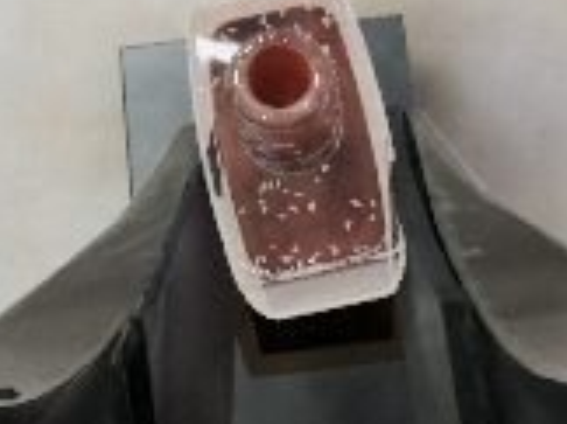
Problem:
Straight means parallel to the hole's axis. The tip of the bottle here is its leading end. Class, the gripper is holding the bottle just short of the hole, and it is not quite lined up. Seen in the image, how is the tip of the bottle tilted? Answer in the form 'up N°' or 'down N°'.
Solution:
down 3°
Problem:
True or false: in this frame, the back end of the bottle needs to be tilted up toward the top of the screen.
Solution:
False
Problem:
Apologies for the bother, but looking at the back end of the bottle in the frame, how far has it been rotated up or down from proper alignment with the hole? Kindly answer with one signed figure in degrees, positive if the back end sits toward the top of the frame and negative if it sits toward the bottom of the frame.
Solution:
+3°
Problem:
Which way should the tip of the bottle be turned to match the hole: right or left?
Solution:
Left
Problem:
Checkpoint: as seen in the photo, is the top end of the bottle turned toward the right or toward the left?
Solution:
left
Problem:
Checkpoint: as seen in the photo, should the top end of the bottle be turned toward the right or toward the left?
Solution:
right
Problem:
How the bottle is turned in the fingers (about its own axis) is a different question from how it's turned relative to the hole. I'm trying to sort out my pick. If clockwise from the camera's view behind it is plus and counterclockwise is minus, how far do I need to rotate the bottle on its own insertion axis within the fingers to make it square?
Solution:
8°
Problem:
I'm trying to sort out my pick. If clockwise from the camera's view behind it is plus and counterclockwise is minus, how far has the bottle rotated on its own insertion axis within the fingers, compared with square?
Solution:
-8°
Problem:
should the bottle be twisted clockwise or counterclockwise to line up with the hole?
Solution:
clockwise
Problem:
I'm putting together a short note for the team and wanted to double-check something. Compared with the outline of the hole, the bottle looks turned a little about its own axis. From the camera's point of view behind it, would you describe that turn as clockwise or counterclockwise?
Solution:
Counterclockwise
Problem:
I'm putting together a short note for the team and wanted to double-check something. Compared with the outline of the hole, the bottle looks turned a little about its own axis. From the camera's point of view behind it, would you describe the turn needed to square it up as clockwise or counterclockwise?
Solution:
Clockwise
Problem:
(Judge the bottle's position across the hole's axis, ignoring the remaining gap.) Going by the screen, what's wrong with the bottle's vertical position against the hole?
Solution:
It's high
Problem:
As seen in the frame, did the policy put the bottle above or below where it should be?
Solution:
Above
